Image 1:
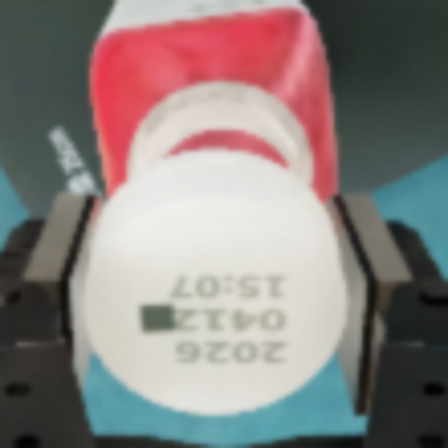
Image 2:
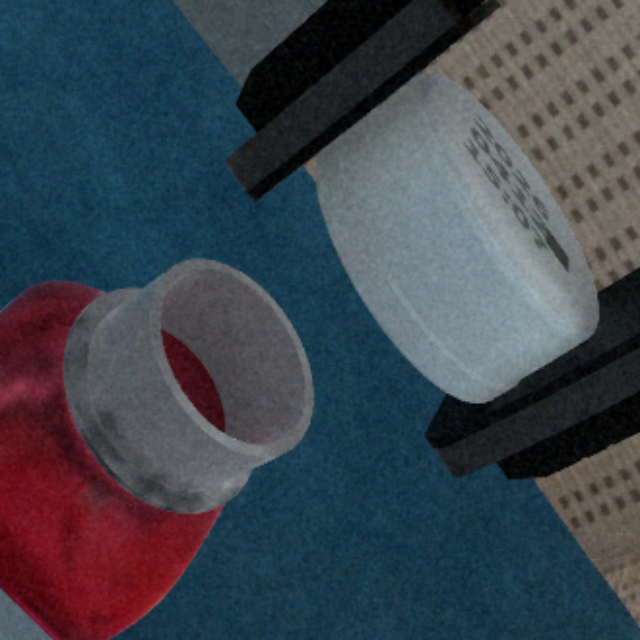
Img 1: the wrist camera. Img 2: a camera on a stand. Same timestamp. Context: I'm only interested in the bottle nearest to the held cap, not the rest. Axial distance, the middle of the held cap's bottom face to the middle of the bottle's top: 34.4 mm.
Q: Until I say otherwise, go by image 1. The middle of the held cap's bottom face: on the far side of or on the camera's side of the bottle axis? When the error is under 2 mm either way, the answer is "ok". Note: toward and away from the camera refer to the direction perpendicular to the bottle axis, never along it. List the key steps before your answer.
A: Image 1: leading end at [214, 260], bottle at [223, 200]
Image 2: leading end at [414, 267], bottle at [237, 353]
Let g be the gap along the axis, d the offset away from image 1's camera, and s the offset to the right in image 1
s ≈ -2.4 mm
In image 1 it looks 9.7 mm out along the axis: 0.37 g + 0.93 d + 0.02 s = 9.7
In image 2 it looks 25.5 mm out along the axis: 0.79 g + 0.6 d - 0.13 s = 25.5
Solving: g = 34.3 mm, d = -3.2 mm
So: camera's side
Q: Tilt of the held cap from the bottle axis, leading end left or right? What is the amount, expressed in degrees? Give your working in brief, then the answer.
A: Leading end at [214, 260]
10 mm back along its center line: [214, 293]
If it were straight, that would be at [215, 287]
The difference has a component of 0.8 px left
At about 6.51 px/mm, that's 0.8 / 6.51 = 0.1 mm
Its rear end leans asin(0.1 / 10) = 1° that way, so its leading end points right
So: 1° right
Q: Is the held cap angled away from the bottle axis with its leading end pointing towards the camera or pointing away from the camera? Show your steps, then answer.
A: Leading end at [214, 260]
10 mm back along its center line: [214, 293]
If it were straight, that would be at [215, 287]
The difference has a component of 6.0 px away from the camera
At about 5.73 px/mm, that's 6.0 / 5.73 = 1.0 mm
Its rear end leans asin(1.0 / 10) = 6° that way, so its leading end points towards the camera
So: towards
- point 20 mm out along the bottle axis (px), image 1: [226, 240]
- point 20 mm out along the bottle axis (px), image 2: [332, 294]
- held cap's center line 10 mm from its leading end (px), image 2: [475, 226]
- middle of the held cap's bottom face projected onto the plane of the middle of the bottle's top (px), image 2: [239, 375]
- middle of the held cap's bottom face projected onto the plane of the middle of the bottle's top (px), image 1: [210, 186]
